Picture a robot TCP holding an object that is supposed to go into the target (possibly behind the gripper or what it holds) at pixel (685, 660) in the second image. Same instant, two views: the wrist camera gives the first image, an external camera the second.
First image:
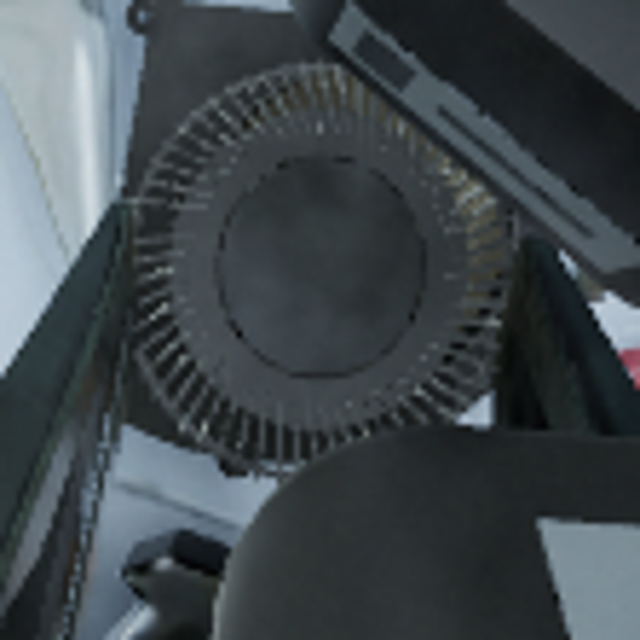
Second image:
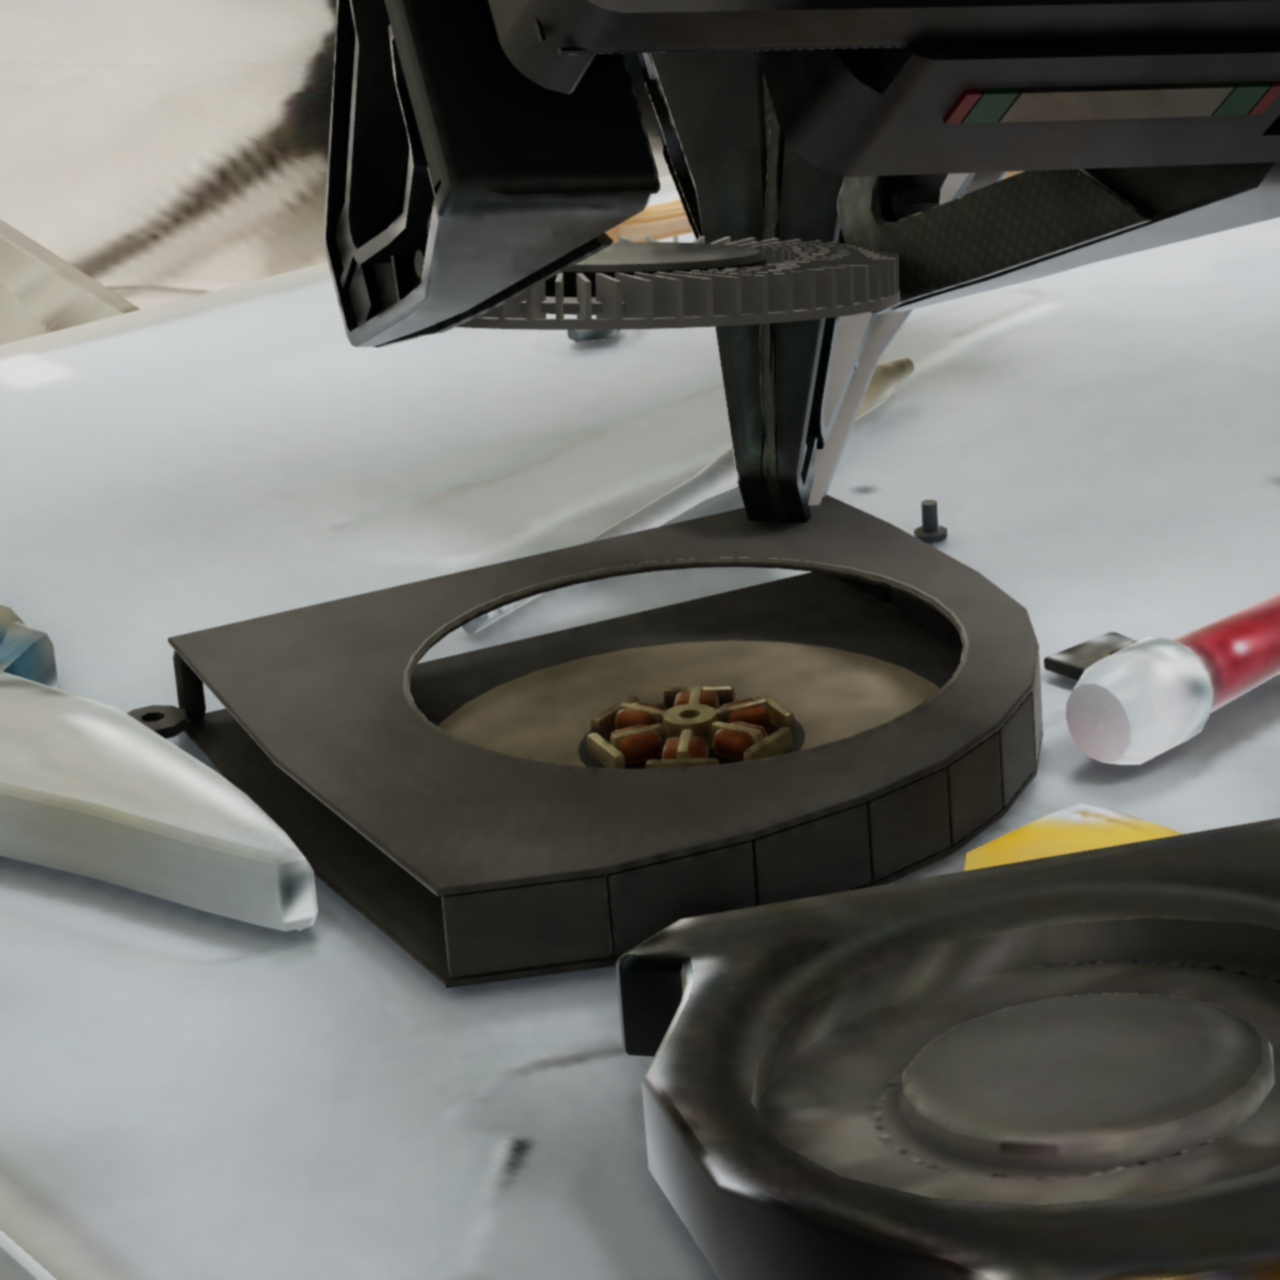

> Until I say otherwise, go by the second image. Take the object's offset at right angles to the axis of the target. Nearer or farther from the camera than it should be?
farther

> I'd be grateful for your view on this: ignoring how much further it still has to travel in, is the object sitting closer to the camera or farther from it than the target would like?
farther

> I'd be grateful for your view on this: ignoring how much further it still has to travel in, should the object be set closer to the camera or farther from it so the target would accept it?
closer

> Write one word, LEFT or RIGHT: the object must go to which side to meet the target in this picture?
RIGHT

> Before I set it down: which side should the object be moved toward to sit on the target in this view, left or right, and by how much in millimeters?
Right, 4.0 millimeters

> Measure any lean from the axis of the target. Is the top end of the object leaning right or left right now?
Right

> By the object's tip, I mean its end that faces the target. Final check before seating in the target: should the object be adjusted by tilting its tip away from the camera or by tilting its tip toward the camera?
It should be adjusted by tilting its tip 13° away from the camera.
